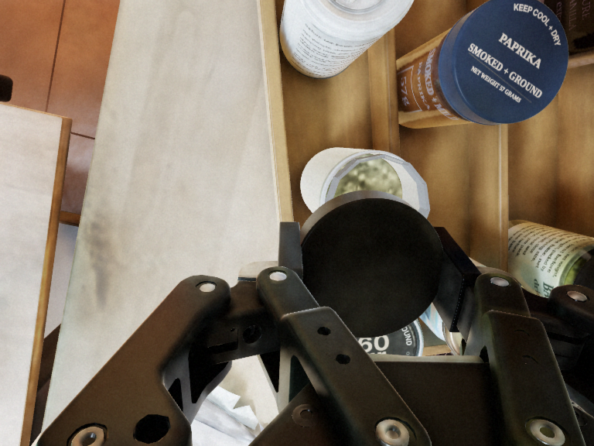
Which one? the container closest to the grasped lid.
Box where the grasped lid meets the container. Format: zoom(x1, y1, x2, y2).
zoom(210, 120, 520, 430)
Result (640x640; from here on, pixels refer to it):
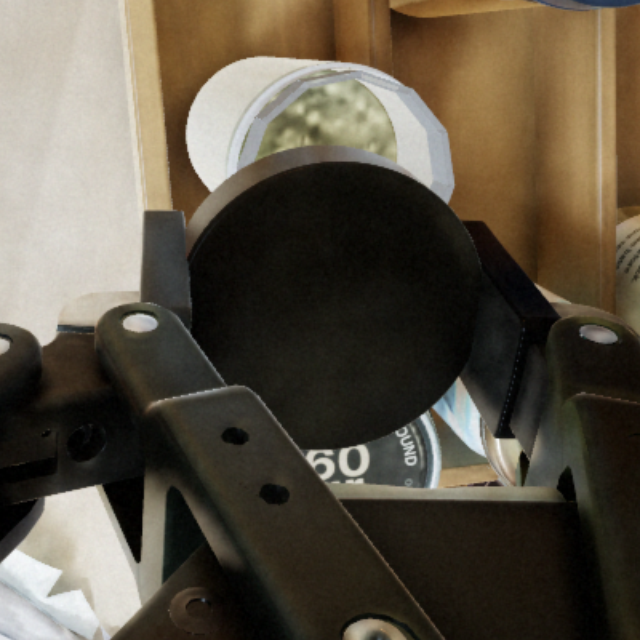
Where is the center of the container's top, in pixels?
[349, 180]
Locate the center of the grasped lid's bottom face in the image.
[315, 286]
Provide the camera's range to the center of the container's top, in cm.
19.1 cm
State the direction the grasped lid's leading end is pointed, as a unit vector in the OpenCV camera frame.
[-0.05, -0.29, 0.96]
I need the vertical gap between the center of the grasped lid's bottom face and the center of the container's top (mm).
31.0
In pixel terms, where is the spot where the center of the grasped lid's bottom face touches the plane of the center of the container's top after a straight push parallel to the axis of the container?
[280, 247]
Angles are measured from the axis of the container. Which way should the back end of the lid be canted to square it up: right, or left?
It should be canted right.
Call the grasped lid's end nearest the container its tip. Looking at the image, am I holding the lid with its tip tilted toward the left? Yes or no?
No
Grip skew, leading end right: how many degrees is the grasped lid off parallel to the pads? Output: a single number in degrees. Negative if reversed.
-1
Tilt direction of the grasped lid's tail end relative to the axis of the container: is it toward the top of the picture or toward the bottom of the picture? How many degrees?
6° down
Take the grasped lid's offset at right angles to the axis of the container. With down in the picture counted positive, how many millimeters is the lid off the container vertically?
13.9 mm
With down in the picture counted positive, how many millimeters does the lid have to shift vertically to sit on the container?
-13.9 mm
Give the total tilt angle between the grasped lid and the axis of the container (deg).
7
